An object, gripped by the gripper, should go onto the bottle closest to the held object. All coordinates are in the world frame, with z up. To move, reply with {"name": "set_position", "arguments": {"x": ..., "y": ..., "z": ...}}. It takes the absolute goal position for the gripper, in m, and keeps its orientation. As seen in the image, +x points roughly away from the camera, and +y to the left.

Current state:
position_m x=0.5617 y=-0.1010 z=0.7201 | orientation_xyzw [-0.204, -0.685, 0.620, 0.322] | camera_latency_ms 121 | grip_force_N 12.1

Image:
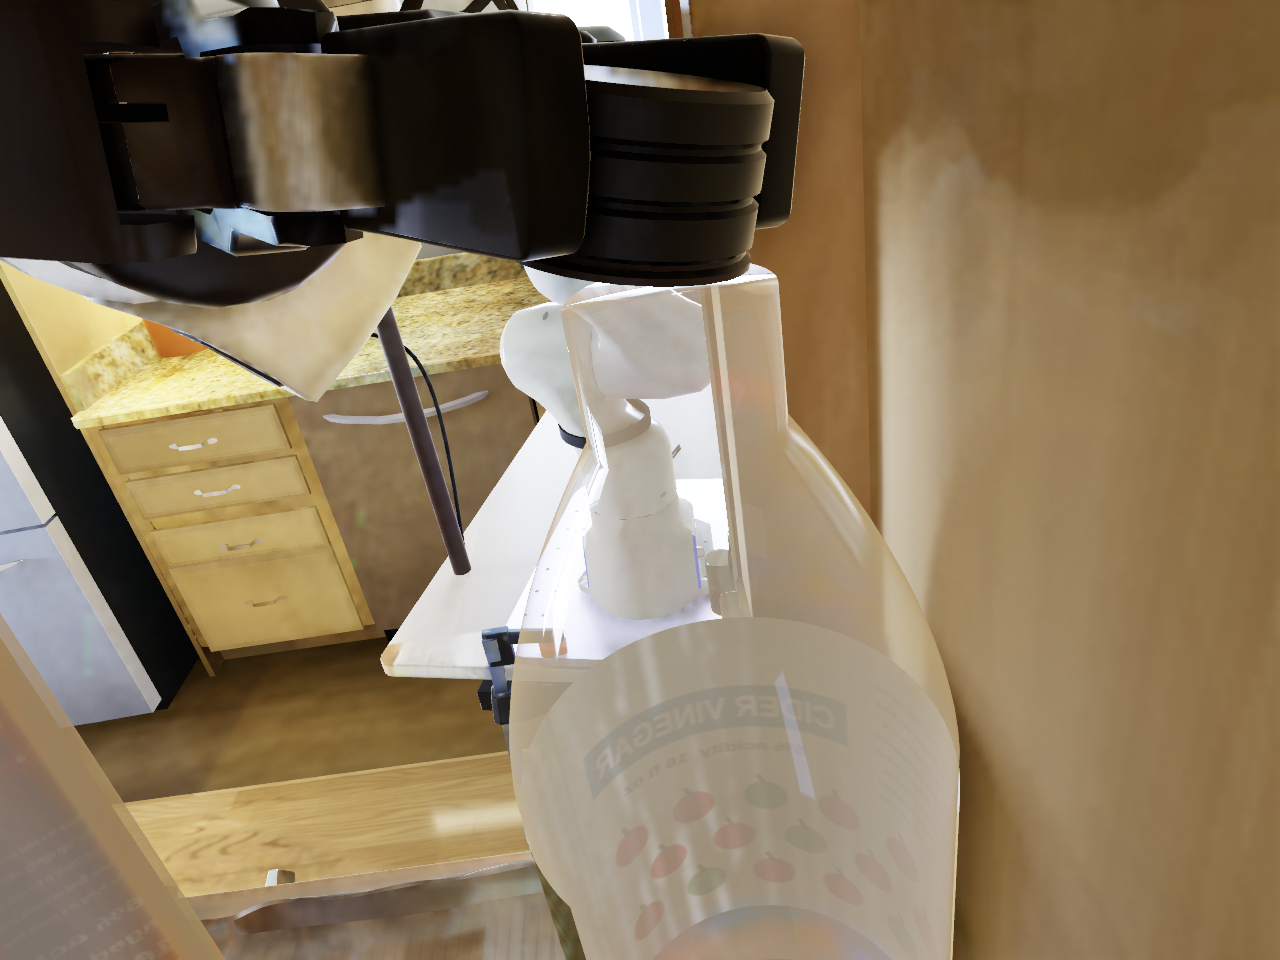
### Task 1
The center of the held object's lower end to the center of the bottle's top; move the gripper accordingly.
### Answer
{"name": "set_position", "arguments": {"x": 0.5568, "y": -0.1057, "z": 0.7159}}
